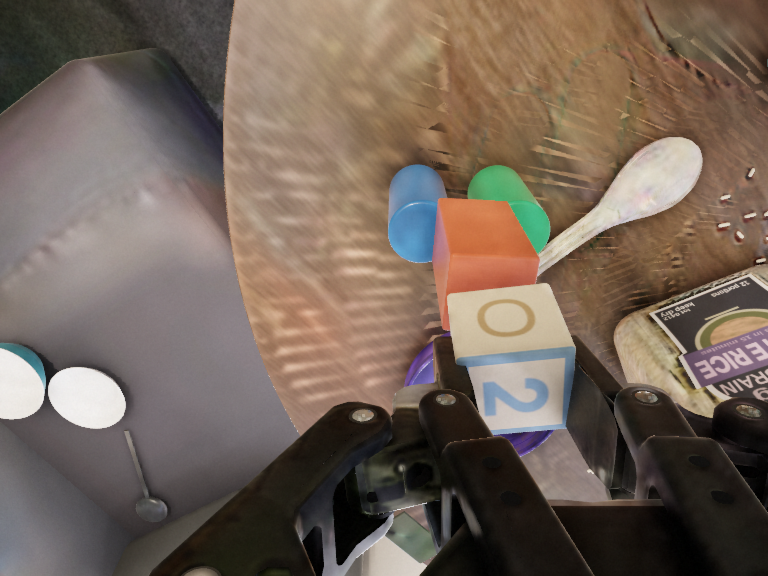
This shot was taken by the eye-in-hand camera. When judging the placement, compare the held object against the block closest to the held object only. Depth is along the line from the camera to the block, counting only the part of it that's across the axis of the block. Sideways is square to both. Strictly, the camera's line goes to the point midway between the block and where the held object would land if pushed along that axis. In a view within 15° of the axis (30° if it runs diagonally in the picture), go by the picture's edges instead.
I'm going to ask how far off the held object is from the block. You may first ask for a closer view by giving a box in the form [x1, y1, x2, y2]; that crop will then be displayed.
[390, 170, 630, 410]
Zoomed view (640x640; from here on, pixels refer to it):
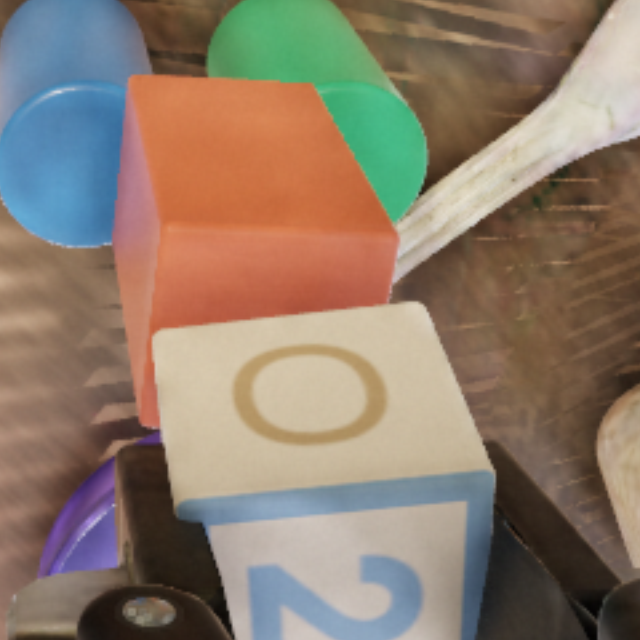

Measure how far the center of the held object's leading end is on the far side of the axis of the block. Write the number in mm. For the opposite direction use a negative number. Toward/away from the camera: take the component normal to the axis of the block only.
2.9

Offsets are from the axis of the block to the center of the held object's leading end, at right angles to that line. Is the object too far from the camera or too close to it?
Too far from the camera, by 2.9 mm.

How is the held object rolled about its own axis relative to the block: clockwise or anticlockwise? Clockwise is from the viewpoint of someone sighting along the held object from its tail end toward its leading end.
Anticlockwise

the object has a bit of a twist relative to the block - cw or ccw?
ccw

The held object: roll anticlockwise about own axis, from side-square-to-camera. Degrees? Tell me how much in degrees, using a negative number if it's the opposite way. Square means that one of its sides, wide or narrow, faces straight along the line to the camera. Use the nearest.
-9.3

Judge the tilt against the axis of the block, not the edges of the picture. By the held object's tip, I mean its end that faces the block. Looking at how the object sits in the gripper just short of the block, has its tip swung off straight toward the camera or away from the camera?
Its tip has swung 6.3° toward the camera.

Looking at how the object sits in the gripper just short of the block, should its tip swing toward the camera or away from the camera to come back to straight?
Its tip should swing 6.3° away from the camera.

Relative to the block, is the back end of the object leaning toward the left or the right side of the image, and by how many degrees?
Toward the left side, 2.2 degrees

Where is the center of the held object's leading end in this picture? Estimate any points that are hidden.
(290, 417)

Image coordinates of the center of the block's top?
(266, 336)

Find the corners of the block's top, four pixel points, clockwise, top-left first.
(161, 222), (405, 234), (364, 442), (138, 431)

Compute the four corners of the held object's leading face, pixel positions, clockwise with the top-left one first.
(150, 325), (424, 295), (419, 501), (170, 526)

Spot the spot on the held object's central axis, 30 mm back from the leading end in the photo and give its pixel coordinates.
(336, 600)

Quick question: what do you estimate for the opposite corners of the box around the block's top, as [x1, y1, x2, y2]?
[138, 222, 405, 442]

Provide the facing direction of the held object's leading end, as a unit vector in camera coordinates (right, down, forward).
[0.02, -0.56, 0.83]

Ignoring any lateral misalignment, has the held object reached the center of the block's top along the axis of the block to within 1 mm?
No

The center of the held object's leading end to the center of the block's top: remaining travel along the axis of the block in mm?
14.9 mm

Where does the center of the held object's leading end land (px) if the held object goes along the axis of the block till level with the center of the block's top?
(270, 356)

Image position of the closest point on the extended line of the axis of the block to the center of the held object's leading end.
(286, 396)

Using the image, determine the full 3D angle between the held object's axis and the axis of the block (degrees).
6.7°
